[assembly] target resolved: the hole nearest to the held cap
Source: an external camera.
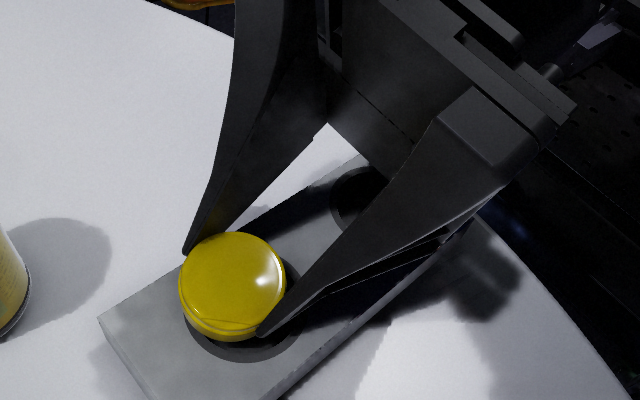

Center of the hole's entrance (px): (247, 301)
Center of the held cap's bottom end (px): (231, 291)
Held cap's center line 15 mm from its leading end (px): (234, 277)
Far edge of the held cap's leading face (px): (235, 245)
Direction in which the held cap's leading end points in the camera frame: [-0.22, 0.49, 0.85]
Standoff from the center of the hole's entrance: 4.0 mm
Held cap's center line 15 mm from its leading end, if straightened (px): (232, 273)
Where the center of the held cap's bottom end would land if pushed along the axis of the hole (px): (231, 296)
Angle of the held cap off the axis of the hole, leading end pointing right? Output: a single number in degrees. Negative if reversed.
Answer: -3.7
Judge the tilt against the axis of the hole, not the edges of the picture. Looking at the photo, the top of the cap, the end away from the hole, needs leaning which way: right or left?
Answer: left
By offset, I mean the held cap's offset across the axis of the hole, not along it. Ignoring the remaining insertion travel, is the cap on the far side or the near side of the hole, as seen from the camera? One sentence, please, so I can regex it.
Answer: It is on the far side.
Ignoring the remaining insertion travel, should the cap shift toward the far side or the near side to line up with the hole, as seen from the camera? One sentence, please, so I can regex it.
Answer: It should shift toward the near side.
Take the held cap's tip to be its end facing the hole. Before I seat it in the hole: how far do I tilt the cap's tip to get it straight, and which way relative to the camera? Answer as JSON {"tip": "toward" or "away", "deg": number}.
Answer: {"tip": "toward", "deg": 7.1}
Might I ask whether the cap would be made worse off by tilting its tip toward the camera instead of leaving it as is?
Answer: No
